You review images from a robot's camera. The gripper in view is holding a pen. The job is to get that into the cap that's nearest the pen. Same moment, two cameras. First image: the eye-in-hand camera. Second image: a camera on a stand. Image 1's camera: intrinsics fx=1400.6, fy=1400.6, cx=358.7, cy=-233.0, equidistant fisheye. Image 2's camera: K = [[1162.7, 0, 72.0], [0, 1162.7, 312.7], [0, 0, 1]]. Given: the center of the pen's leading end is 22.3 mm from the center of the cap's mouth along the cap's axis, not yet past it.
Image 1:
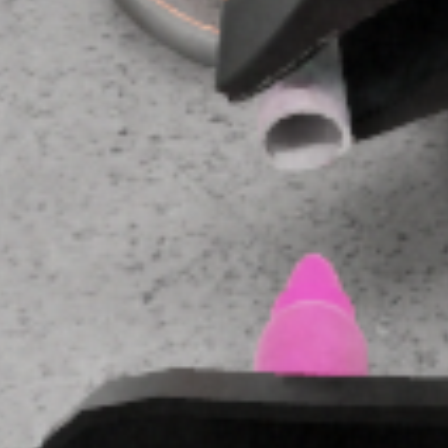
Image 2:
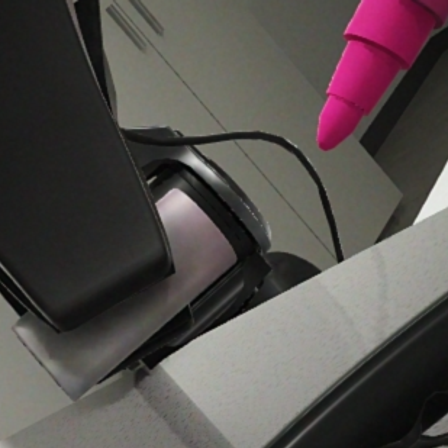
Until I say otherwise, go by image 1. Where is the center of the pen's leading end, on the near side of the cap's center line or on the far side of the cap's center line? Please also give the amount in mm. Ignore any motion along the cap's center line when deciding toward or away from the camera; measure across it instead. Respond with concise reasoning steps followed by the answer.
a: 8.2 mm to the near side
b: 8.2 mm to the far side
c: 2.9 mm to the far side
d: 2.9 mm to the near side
Image 1: leading end at (314, 259), cap at (303, 140)
Image 2: leading end at (322, 149), cap at (204, 226)
Let g be the gap along the axis, d the offset away from image 1's camera, and s the offset to the right in image 1
s ≈ -0.4 mm
In image 1 it looks 18.1 mm out along the axis: 0.72 g + 0.69 d = 18.1
In image 2 it looks 21.9 mm out along the axis: 0.98 g - 0.04 d - 0.19 s = 21.9
Solving: g = 22.4 mm, d = 2.9 mm
=> c
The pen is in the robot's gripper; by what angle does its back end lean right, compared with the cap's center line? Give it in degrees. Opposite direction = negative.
-4
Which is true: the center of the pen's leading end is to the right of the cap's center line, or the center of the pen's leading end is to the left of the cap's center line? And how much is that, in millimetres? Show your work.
Leading end at (314, 259), cap at (303, 140)
Gap along the axis ≈ 22.3 mm
Pushed straight in, it lands at (302, 152)
Its miss has a component of 2.5 px left
Scale that way ≈ 6.26 px/mm
Offset = 2.5 / 6.26 = 0.4 mm
=> 0.4 mm left
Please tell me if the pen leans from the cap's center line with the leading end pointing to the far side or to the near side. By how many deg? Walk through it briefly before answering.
If it were straight, the pen would be seen about 51° from end-on
It's seen about 29° from end-on
Its back end leans 51 - 29 = 22° to the near side, so its leading end points to the far side
=> 22° to the far side
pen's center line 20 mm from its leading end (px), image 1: (312, 328)
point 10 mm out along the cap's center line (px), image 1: (308, 186)
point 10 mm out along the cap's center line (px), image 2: (252, 185)
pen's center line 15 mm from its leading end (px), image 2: (369, 64)
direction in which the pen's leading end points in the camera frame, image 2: [-0.47, 0.88, 0.09]
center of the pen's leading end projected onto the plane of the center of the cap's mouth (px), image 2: (216, 240)
